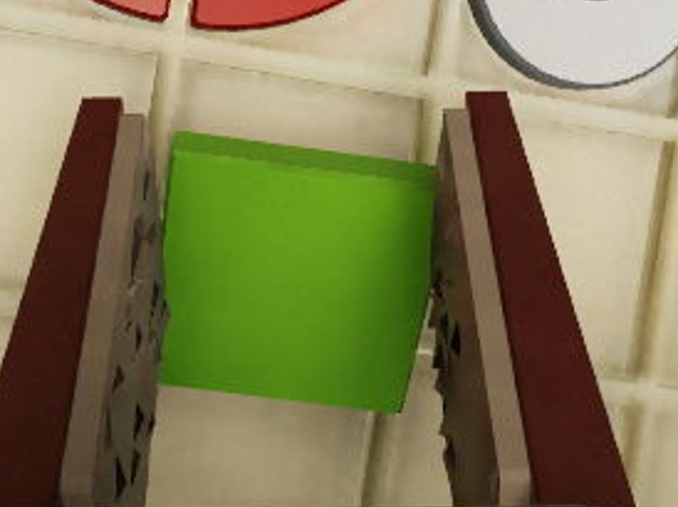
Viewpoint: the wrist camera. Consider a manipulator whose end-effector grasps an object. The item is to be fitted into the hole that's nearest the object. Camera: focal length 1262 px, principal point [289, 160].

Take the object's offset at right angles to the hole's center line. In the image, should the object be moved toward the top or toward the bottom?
Top

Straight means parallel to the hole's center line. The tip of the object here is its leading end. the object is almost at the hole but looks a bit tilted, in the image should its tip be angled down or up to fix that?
its tip should be angled down.

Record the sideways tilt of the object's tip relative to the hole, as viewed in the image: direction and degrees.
Right, 7°

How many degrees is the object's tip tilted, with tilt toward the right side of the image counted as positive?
7°

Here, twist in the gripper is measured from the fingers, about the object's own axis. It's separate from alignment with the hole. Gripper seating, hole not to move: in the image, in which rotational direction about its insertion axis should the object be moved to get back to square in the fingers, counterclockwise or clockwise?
Counterclockwise

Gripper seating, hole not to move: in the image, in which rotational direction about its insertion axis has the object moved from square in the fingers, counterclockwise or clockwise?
Clockwise

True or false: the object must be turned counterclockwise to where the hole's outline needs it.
False
